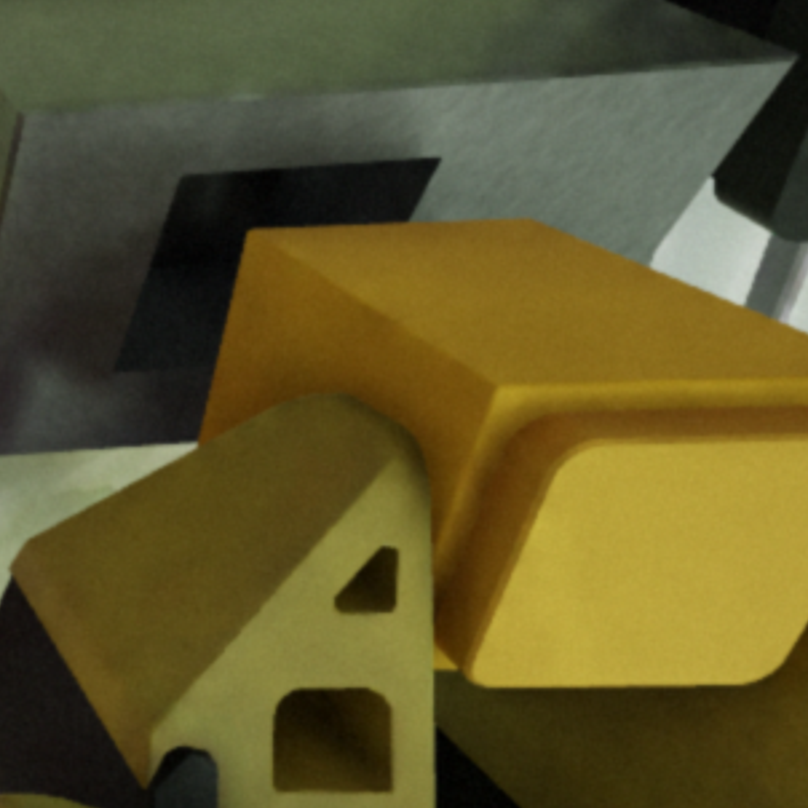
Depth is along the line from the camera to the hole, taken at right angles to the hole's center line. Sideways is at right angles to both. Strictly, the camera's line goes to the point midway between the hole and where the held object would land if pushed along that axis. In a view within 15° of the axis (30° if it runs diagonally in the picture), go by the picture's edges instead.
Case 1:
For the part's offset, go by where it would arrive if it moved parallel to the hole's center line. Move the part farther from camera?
No
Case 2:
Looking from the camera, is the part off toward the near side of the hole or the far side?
Far side
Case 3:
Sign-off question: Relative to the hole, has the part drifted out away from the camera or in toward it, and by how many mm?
Out away from the camera, 4.2 mm
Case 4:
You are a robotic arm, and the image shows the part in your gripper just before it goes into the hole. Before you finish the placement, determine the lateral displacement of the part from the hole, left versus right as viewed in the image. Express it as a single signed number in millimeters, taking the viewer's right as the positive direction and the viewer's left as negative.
+1.4 mm
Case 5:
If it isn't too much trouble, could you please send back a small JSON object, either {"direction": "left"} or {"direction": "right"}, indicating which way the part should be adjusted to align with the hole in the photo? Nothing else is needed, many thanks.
{"direction": "left"}
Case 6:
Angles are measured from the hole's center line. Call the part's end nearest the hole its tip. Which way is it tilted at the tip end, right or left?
left
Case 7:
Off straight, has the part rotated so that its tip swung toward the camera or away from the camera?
Away from the camera
